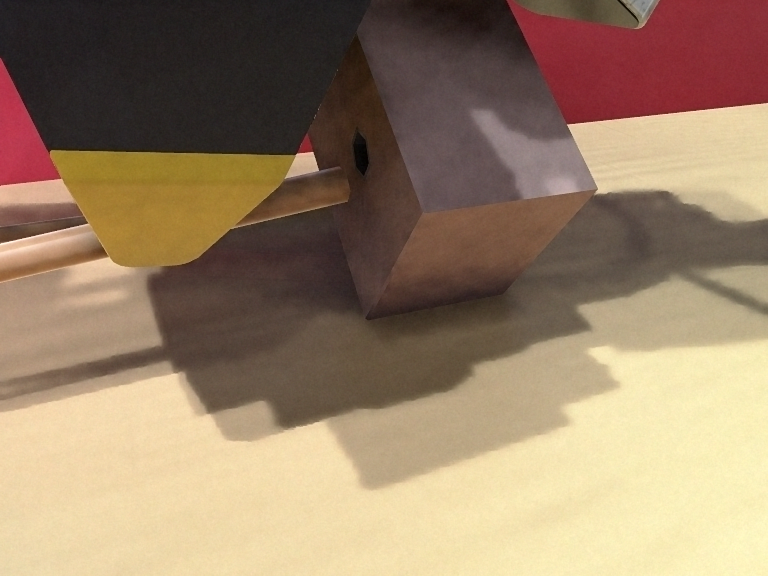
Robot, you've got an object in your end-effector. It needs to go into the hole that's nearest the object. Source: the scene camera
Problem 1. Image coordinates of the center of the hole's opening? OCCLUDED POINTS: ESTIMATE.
(360, 153)
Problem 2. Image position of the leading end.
(343, 183)
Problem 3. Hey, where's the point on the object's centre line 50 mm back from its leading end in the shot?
(104, 239)
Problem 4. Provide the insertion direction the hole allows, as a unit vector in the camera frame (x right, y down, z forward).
[0.93, -0.17, 0.34]
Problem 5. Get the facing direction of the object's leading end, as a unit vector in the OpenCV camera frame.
[0.90, -0.27, 0.35]
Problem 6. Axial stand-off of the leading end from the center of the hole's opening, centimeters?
0.49 cm
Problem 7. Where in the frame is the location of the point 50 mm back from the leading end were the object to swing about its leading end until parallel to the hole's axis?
(98, 213)
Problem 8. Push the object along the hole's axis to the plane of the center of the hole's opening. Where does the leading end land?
(364, 181)
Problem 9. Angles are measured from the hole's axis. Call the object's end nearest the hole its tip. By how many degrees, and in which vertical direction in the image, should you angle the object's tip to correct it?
6° down
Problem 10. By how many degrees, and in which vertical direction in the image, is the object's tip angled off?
6° up
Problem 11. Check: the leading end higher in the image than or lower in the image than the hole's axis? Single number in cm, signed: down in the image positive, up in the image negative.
0.60
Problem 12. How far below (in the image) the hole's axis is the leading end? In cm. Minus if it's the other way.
0.60
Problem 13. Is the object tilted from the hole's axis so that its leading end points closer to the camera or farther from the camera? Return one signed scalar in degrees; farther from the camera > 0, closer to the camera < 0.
2
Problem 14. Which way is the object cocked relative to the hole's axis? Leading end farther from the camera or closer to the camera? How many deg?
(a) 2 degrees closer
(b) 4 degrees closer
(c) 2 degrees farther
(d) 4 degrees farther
c
